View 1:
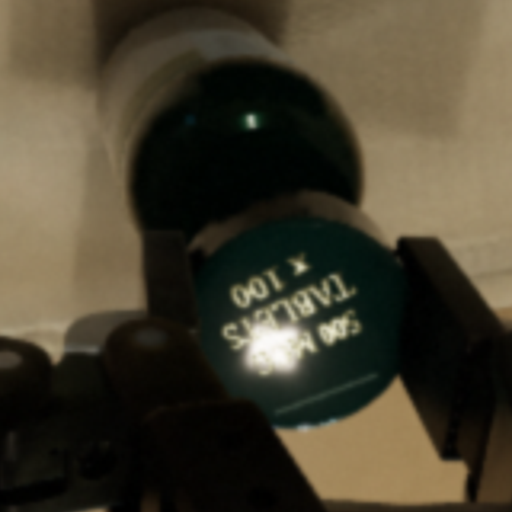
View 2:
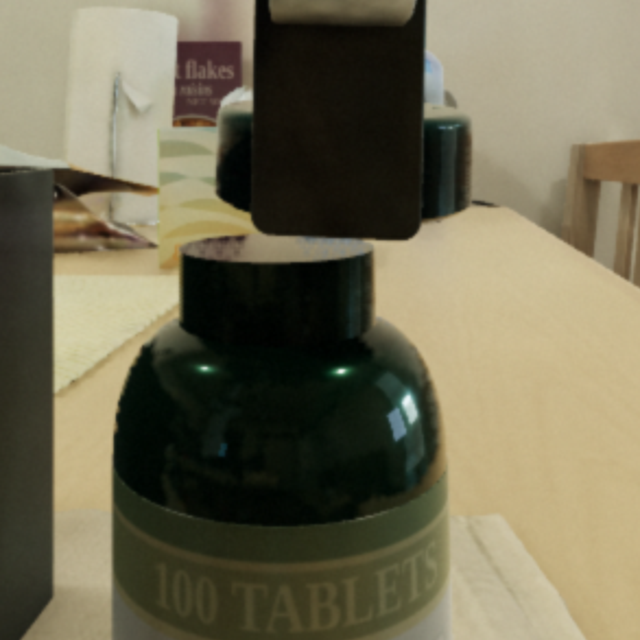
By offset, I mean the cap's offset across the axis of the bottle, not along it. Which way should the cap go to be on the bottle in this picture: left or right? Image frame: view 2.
left
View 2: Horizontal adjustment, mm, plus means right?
-10.3 mm
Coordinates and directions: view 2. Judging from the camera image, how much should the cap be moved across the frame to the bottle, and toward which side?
10.3 mm toward the left
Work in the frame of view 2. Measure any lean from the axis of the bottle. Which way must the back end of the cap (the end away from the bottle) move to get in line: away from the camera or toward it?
Away from the camera
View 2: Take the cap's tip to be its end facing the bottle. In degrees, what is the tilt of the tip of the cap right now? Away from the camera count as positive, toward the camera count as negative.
+7°
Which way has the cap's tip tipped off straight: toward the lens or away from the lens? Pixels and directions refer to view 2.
Away from the lens, by 7°.
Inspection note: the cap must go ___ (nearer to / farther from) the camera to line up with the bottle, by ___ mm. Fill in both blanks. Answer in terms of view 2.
Nearer to, 1.3 mm
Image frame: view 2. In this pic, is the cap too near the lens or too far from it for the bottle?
Too far
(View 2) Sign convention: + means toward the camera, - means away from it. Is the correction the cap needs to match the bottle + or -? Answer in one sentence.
The correction is +.
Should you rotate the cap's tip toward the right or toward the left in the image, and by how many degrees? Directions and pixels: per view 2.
Toward the right, 2°
